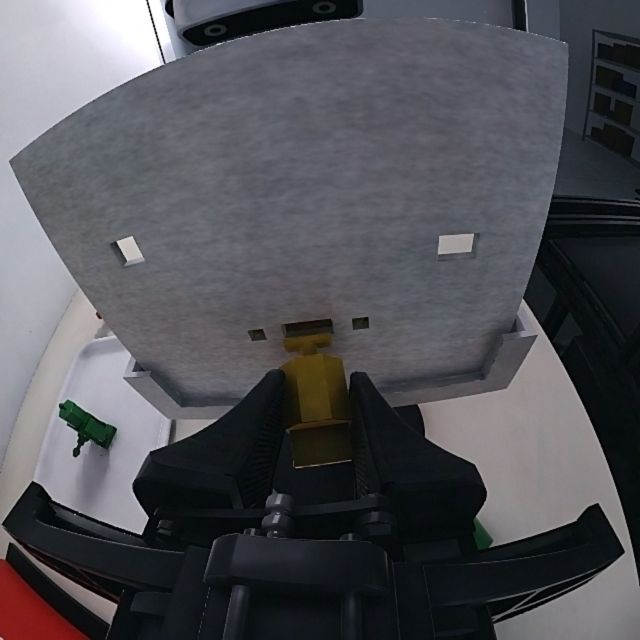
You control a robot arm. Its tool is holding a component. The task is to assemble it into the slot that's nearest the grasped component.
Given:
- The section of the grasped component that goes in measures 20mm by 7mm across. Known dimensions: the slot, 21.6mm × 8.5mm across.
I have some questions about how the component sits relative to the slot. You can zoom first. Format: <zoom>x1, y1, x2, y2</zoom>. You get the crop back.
<zoom>200, 260, 410, 470</zoom>
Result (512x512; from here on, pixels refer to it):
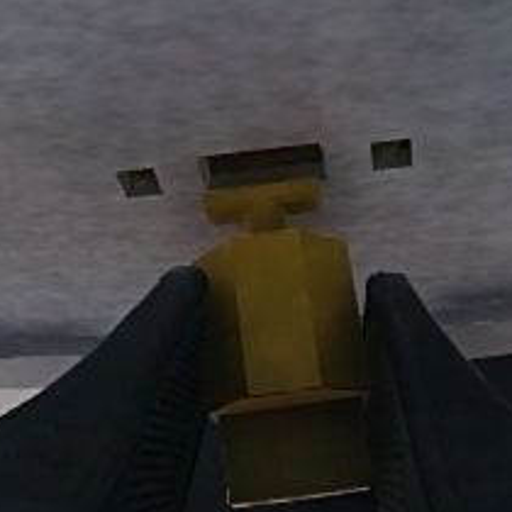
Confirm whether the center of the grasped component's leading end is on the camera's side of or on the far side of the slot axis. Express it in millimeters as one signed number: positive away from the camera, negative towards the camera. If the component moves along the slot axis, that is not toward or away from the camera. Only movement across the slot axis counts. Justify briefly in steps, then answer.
Leading end at (261, 189), slot at (262, 169)
Gap along the axis ≈ 4.7 mm
Pushed straight in, it lands at (262, 170)
Its miss has a component of 0.4 px away from the camera
Scale that way ≈ 3.82 px/mm
Offset = 0.4 / 3.82 = 0.1 mm
=> +0.1
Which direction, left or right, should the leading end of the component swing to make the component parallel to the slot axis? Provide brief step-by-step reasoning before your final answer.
Leading end at (261, 189)
50 mm back along its center line: (301, 481)
If it were straight, that would be at (257, 465)
The difference has a component of 46.1 px right
At about 7.01 px/mm, that's 46.1 / 7.01 = 6.6 mm
Its back end leans asin(6.6 / 50) = 8° that way, so its leading end points left
=> right
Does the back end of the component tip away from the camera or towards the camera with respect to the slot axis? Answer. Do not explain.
away
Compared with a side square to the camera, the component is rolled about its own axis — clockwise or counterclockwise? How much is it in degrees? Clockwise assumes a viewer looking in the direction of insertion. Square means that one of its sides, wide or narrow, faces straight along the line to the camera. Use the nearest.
counterclockwise, 2°
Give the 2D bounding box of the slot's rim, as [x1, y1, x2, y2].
[197, 145, 325, 192]
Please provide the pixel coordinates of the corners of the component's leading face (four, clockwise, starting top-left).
(201, 188), (318, 172), (319, 190), (208, 206)
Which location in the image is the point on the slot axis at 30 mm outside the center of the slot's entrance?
(259, 313)
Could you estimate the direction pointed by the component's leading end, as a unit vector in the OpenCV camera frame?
[-0.13, -0.85, 0.51]
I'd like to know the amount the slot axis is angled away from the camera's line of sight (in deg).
47°
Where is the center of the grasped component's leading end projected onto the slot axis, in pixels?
(262, 189)
